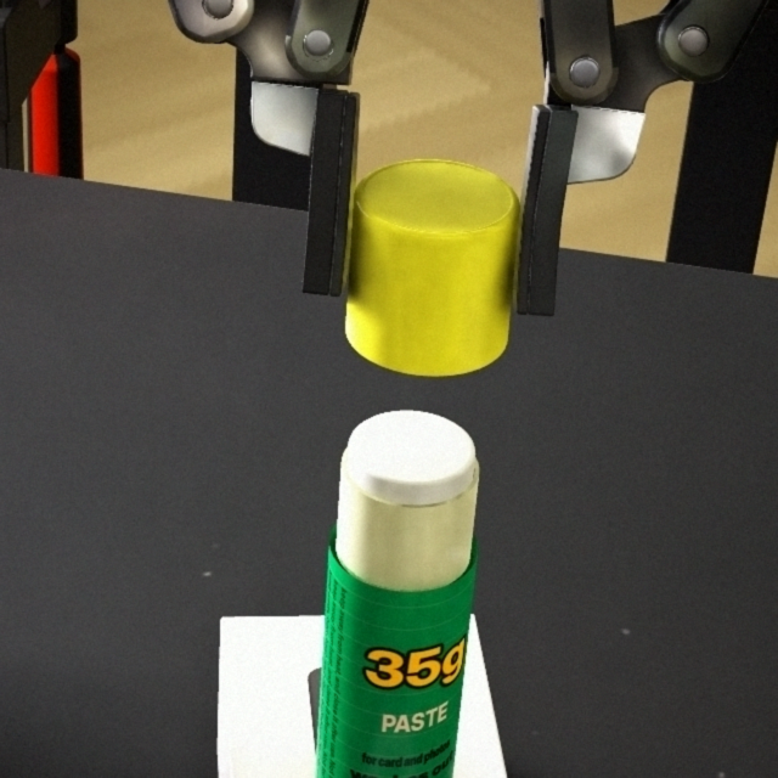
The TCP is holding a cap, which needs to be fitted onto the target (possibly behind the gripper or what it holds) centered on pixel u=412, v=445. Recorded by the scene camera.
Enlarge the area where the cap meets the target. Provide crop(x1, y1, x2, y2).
crop(240, 100, 700, 560)
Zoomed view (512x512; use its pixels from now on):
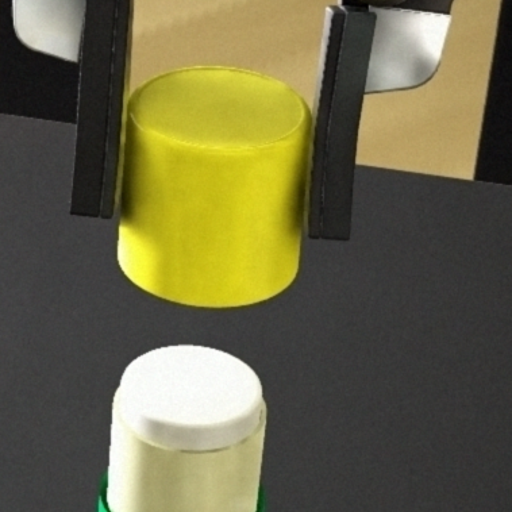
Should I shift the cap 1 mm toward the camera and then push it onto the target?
No. That move goes the wrong way. Move the cap 1 mm away from the camera. Then push it straight on.
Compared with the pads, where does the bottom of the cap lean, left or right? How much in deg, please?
right, 1°
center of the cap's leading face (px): [208, 259]
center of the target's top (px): [192, 383]
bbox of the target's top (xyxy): [121, 343, 263, 426]
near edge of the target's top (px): [188, 426]
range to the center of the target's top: 42.9 cm
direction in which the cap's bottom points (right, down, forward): [-0.06, 0.84, 0.54]
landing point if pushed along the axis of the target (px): [196, 389]
